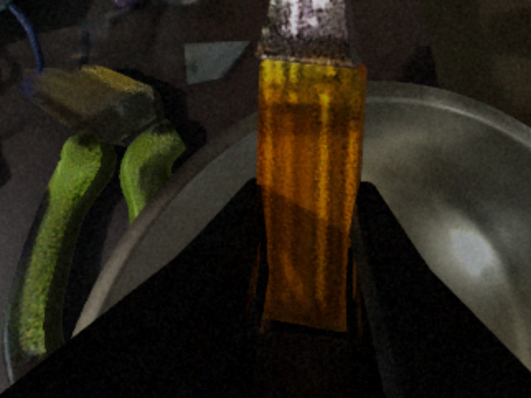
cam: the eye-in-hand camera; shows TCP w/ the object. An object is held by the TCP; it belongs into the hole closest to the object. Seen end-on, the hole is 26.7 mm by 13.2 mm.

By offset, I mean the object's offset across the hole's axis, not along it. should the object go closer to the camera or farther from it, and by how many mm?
farther from the camera, 4.6 mm

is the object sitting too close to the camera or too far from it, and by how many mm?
too close to the camera, 4.6 mm

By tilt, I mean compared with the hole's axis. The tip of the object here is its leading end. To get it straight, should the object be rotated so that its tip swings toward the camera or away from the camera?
Toward the camera

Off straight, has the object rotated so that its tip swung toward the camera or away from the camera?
Away from the camera

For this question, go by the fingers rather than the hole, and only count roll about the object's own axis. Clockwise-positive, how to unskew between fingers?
-11°

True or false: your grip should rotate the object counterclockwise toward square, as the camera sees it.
True

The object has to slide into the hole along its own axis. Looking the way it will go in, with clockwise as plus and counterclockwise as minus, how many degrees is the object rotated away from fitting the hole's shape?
+8°

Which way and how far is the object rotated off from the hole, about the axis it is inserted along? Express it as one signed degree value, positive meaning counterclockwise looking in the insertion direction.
-8°

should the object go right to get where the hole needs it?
yes
